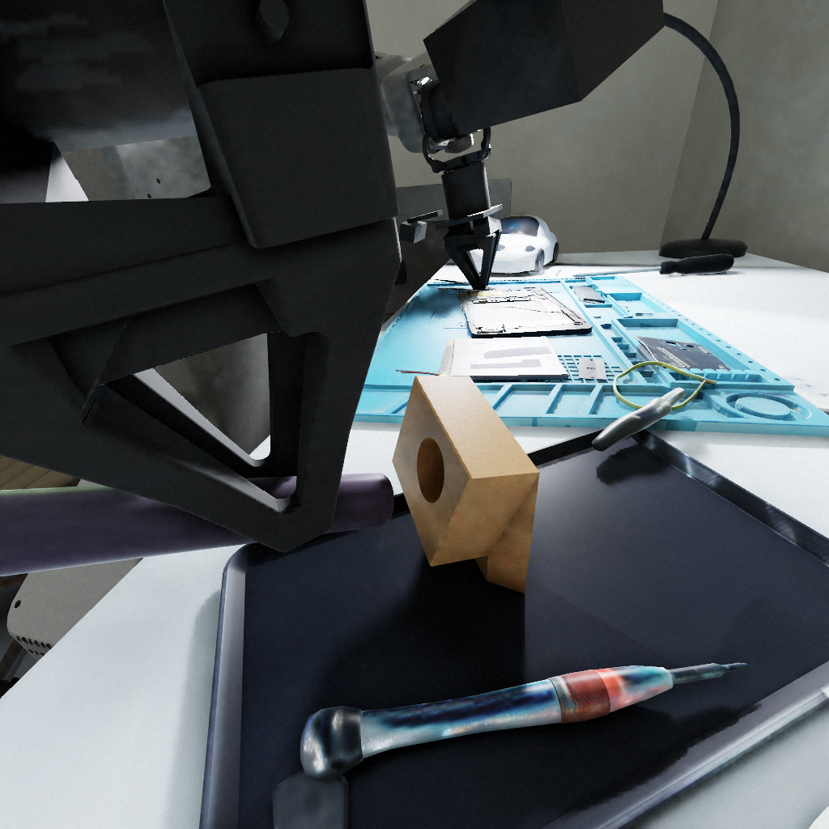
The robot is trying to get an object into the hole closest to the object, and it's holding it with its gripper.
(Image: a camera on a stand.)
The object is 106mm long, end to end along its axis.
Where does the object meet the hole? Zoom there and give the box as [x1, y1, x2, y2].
[170, 280, 550, 660]
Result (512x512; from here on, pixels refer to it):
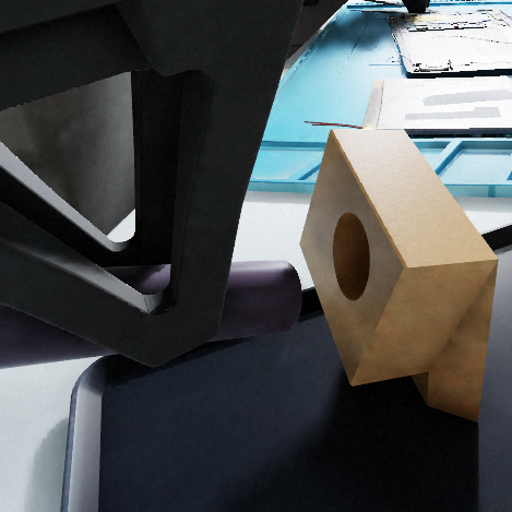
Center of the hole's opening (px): (350, 257)
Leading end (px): (286, 295)
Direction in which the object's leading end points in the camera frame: [0.85, 0.04, 0.53]
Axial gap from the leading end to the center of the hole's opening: 1.3 cm
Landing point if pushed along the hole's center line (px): (334, 290)

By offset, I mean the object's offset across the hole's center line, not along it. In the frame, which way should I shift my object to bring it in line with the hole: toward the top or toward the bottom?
top

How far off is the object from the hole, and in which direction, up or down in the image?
8 mm down

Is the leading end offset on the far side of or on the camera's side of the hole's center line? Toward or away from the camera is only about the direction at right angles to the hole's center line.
Far side

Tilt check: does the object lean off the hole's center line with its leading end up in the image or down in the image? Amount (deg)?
Down, 1.0°

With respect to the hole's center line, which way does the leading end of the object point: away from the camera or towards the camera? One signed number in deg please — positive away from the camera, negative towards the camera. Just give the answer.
10.1

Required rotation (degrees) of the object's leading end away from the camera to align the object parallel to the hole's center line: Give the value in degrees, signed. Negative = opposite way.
-10.1
